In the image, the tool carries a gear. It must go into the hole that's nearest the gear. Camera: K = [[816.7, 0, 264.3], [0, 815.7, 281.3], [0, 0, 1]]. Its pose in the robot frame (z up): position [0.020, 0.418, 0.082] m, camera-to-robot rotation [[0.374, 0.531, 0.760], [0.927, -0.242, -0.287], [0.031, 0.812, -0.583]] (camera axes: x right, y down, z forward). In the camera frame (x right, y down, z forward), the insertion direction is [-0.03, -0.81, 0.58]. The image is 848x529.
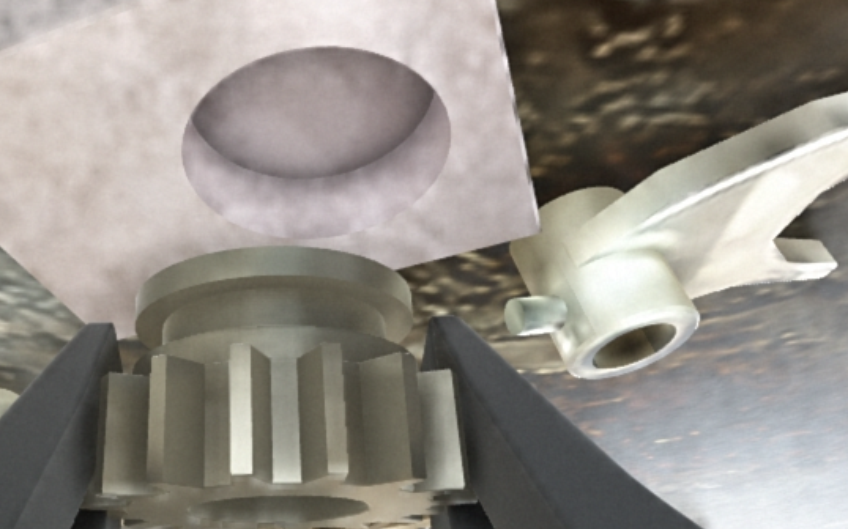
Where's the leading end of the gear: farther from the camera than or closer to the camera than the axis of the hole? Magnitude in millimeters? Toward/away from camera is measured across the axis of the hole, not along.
Farther, 6.3 mm

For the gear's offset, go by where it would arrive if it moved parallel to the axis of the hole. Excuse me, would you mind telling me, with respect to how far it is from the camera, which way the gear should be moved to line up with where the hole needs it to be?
Nearer the camera

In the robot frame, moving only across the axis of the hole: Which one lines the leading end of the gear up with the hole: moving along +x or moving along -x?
-x

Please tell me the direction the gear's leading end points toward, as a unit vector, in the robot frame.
[-0.19, 0.09, -0.98]

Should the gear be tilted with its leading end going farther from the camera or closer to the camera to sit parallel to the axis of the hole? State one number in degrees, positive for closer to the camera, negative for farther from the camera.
-11.8

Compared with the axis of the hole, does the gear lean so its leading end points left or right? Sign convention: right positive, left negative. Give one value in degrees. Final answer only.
1.5

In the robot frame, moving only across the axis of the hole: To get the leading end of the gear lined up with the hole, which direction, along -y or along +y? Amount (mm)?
+y, 7.6 mm

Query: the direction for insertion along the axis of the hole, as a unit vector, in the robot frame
[0.00, 0.00, -1.00]

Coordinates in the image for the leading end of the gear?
(273, 306)

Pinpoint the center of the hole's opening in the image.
(315, 155)

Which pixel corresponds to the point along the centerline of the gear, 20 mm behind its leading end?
(278, 490)

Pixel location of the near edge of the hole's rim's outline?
(312, 46)

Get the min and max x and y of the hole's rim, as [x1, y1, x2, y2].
[181, 46, 451, 239]

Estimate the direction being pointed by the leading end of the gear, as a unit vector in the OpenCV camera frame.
[-0.02, -0.91, 0.40]

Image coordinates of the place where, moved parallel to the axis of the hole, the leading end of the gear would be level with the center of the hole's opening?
(268, 195)
